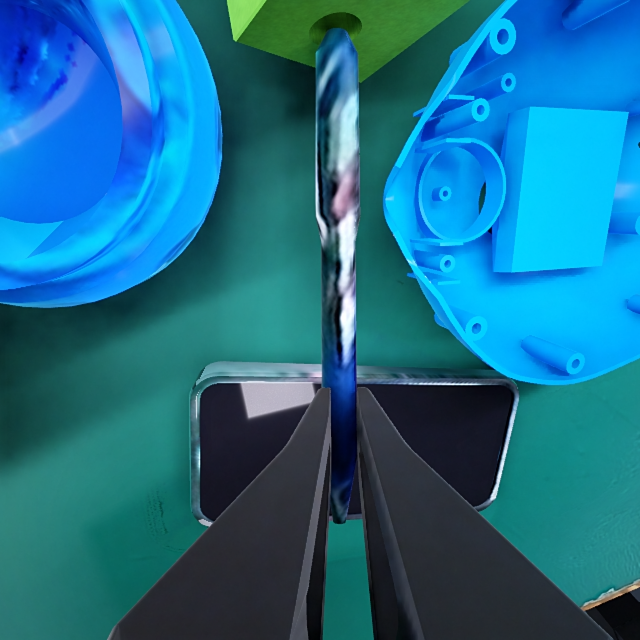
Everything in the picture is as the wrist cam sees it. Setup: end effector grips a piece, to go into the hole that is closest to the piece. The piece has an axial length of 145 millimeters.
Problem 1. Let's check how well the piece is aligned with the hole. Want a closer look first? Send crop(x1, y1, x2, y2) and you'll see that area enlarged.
crop(210, 0, 450, 240)
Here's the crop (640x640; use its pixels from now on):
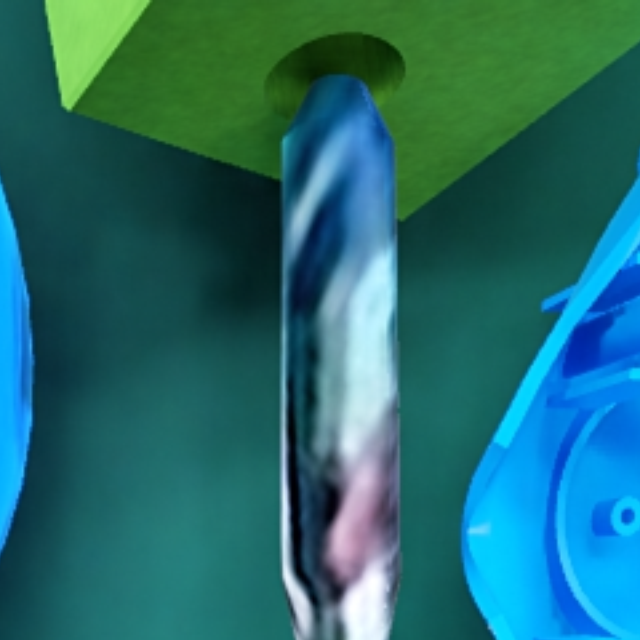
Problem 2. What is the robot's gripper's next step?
Tilt the piece's rear end 9° to the right, pivoting on its leading end. Move the piece 1.9 mm away from the viewer. Then push it straight in.
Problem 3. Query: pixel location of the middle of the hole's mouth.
(334, 82)
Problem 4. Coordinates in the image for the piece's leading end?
(338, 88)
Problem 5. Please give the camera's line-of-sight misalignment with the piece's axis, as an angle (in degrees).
58
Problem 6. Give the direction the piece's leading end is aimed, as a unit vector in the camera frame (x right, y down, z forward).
[-0.01, -1.00, -0.08]
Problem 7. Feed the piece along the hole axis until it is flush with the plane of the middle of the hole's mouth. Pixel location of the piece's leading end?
(335, 69)
